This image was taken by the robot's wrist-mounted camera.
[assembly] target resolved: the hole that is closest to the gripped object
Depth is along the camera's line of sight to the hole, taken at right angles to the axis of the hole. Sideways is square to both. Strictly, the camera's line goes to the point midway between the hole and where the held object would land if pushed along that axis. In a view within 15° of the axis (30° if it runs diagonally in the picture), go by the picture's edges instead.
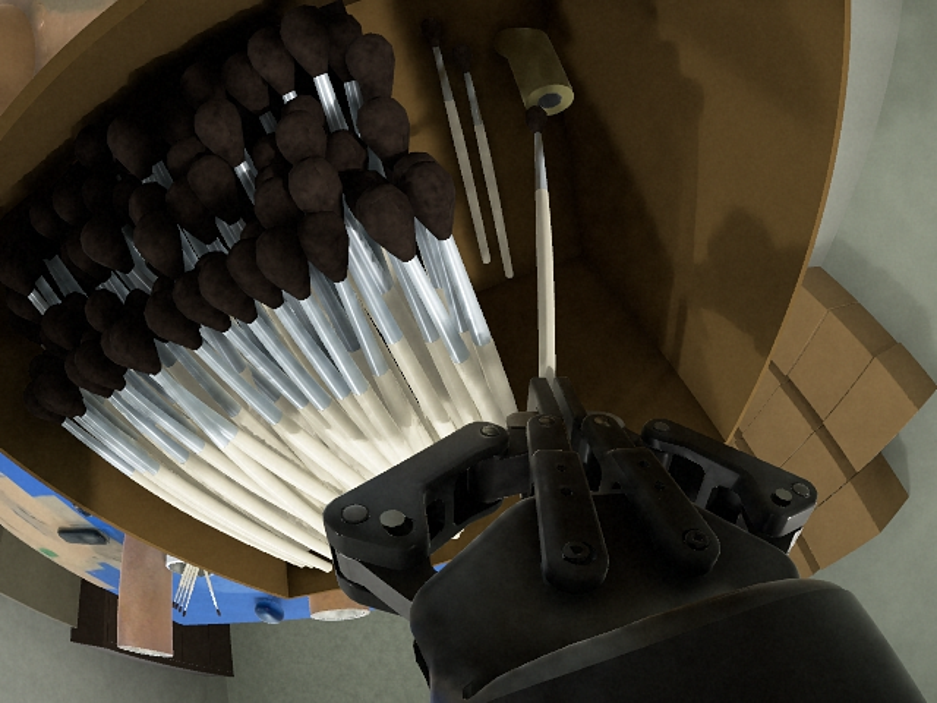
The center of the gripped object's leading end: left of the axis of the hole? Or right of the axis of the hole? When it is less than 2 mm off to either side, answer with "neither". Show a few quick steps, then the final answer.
Leading end at [535, 109], hole at [549, 100]
Gap along the axis ≈ 3.7 mm
Pushed straight in, it lands at [533, 104]
Its miss has a component of 16.2 px left
Scale that way ≈ 1.76 px/mm
Offset = 16.2 / 1.76 = 9.2 mm
=> Left
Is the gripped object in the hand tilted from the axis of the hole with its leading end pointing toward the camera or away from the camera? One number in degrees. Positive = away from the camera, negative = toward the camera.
10
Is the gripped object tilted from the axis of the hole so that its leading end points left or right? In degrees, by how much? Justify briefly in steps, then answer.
Leading end at [535, 109]
50 mm back along its center line: [540, 178]
If it were straight, that would be at [560, 183]
The difference has a component of 16.9 px left
At about 1.97 px/mm, that's 16.9 / 1.97 = 8.6 mm
Its rear end leans asin(8.6 / 50) = 10° that way, so its leading end points right
=> Right, 10°
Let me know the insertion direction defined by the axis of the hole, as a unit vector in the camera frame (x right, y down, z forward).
[-0.19, -0.98, 0.10]
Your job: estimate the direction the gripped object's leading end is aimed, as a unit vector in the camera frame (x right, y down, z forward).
[0.03, -0.98, 0.19]
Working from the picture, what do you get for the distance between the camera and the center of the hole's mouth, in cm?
24.5 cm
